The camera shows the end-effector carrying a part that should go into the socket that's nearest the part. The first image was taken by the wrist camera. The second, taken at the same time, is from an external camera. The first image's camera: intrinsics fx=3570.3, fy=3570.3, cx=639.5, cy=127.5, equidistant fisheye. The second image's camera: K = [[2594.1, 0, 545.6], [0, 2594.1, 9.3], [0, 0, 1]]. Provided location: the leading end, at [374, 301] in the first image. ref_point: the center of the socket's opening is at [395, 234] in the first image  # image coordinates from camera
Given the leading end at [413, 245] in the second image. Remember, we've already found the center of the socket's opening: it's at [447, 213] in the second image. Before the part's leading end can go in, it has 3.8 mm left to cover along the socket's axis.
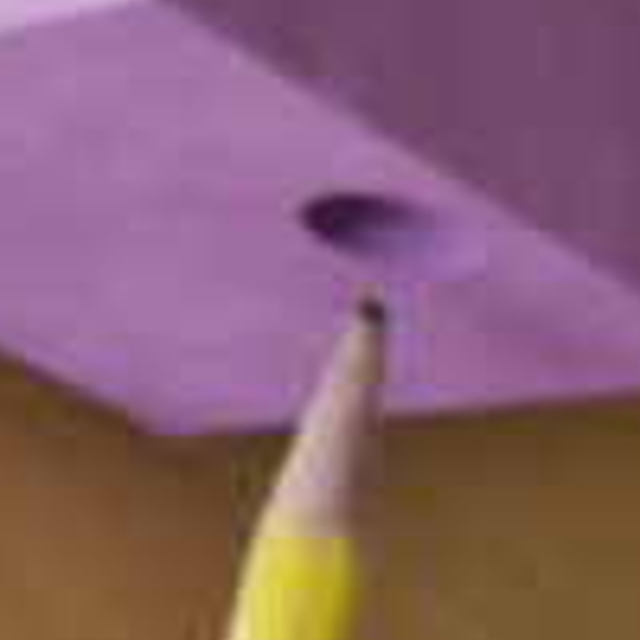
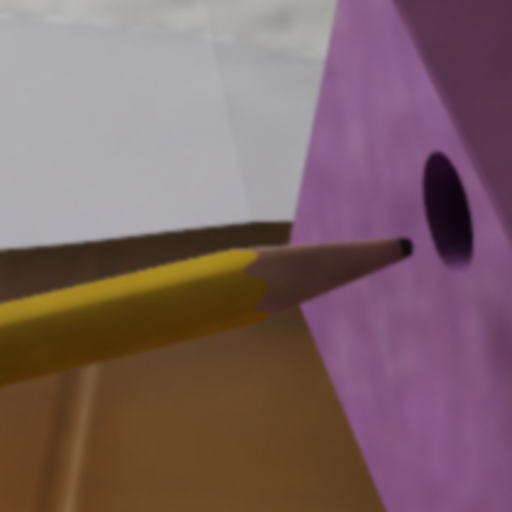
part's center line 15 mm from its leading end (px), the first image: [313, 525]
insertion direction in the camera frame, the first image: [0.20, -0.90, 0.39]
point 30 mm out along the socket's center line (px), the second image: [148, 283]
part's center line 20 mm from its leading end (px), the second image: [214, 294]
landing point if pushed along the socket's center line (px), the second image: [449, 237]
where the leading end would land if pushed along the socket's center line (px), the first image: [387, 246]

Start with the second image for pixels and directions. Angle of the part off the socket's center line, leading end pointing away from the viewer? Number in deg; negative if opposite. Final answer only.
-1

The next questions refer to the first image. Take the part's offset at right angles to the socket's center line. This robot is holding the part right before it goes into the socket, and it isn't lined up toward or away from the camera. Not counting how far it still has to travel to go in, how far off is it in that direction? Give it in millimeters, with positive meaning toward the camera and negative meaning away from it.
-2 mm
